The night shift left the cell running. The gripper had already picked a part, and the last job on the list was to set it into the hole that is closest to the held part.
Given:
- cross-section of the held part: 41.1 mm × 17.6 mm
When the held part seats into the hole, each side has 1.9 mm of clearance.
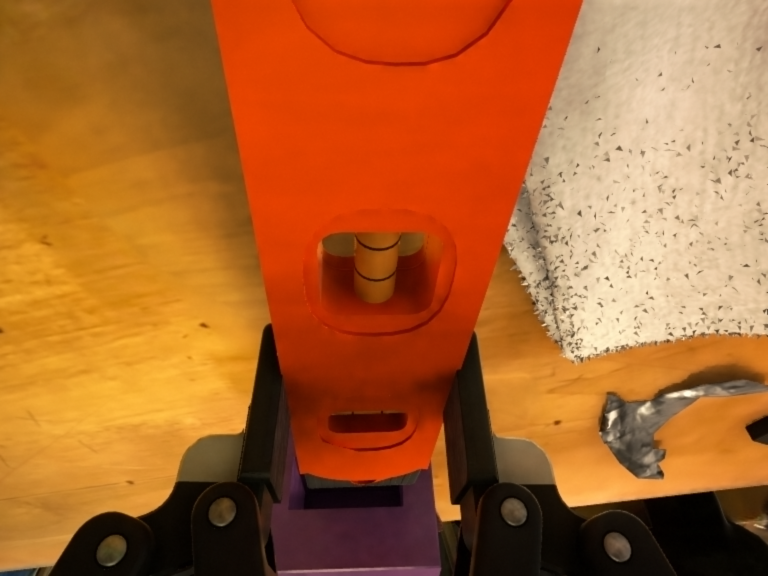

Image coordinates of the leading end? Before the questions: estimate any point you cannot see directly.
(361, 476)

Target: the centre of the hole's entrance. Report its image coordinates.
(347, 480)

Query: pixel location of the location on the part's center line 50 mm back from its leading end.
(365, 415)

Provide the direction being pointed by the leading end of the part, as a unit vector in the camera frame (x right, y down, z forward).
[-0.06, 0.65, 0.76]

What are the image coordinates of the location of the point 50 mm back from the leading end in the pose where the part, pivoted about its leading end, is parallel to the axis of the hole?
(354, 407)

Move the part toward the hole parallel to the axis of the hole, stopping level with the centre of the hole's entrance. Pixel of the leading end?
(362, 491)

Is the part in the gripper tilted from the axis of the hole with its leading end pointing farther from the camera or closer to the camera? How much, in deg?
farther, 3°

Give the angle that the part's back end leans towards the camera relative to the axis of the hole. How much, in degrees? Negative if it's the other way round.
+3

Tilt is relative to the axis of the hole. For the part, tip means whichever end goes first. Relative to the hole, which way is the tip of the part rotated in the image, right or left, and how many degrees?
Left, 3 degrees

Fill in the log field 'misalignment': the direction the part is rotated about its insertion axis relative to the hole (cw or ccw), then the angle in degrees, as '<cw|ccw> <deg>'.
ccw 2

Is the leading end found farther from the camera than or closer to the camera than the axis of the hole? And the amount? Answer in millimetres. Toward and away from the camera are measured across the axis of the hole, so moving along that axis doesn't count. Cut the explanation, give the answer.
closer, 5.2 mm
